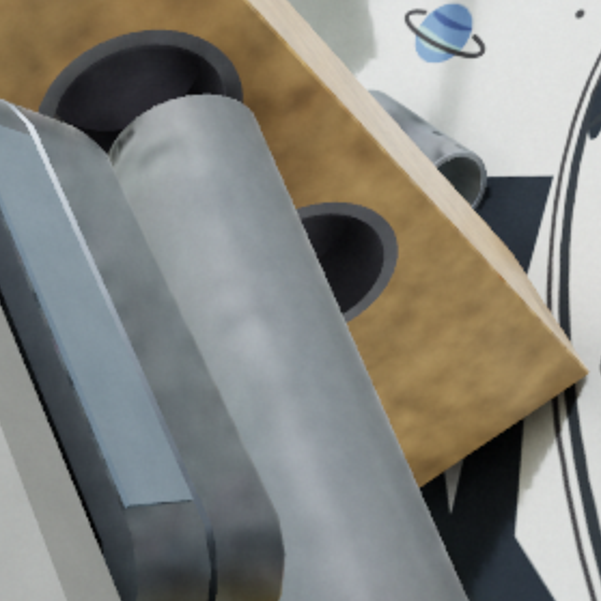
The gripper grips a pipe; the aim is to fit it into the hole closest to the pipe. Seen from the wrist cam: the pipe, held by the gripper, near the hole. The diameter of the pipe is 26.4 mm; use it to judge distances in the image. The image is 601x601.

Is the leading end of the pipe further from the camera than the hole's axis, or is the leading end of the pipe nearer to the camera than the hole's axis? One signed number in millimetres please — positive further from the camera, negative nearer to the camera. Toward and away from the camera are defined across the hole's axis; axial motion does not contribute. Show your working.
Leading end at [182, 148], hole at [141, 117]
Gap along the axis ≈ 8.2 mm
Pushed straight in, it lands at [170, 118]
Its miss has a component of 11.5 px further from the camera
Scale that way ≈ 4.38 px/mm
Offset = 11.5 / 4.38 = 2.6 mm
Answer: 2.6
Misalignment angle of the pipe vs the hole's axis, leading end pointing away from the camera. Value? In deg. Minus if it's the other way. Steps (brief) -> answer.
Leading end at [182, 148]
50 mm back along its center line: [283, 414]
If it were straight, that would be at [277, 383]
The difference has a component of 34.4 px further from the camera
At about 4.52 px/mm, that's 34.4 / 4.52 = 7.6 mm
Its tail end leans asin(7.6 / 50) = 9° that way, so its leading end points nearer to the camera
Answer: -9
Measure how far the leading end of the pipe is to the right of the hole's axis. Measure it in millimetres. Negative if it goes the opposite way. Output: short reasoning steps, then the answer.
Leading end at [182, 148], hole at [141, 117]
Gap along the axis ≈ 8.2 mm
Pushed straight in, it lands at [170, 118]
Its miss has a component of 27.3 px to the right
Scale that way ≈ 5.82 px/mm
Offset = 27.3 / 5.82 = 4.7 mm
Answer: 4.7
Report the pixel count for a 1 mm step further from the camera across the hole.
4.4
